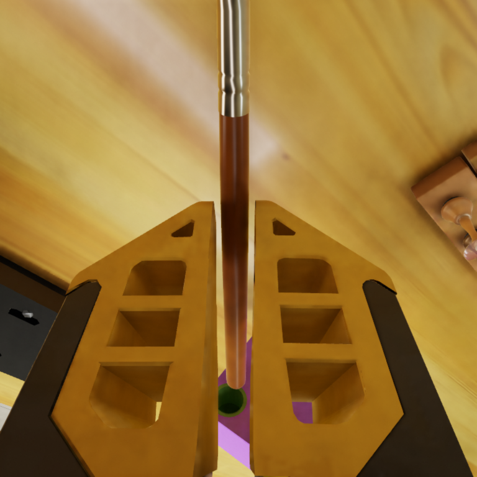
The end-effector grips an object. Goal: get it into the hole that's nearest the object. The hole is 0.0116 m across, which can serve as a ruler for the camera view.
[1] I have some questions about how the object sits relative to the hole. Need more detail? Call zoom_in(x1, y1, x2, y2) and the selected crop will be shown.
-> zoom_in(180, 300, 310, 430)
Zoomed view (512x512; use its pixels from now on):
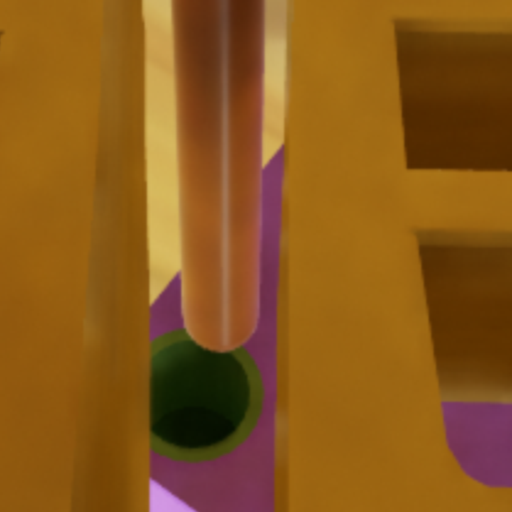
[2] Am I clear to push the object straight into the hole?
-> Not yet. Move the object 2.7 mm left and 1.6 mm away from the camera. Then guide it straight in.
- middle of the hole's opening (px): [193, 392]
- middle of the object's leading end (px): [220, 325]
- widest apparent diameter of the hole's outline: 114 px
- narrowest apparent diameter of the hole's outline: 108 px
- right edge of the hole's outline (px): [250, 393]
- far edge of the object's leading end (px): [221, 293]
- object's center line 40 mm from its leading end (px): [218, 67]
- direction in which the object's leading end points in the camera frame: [0.00, 0.75, 0.67]
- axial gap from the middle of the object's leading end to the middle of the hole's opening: 16.1 mm
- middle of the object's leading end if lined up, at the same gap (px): [193, 309]
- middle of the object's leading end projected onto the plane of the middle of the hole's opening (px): [219, 408]
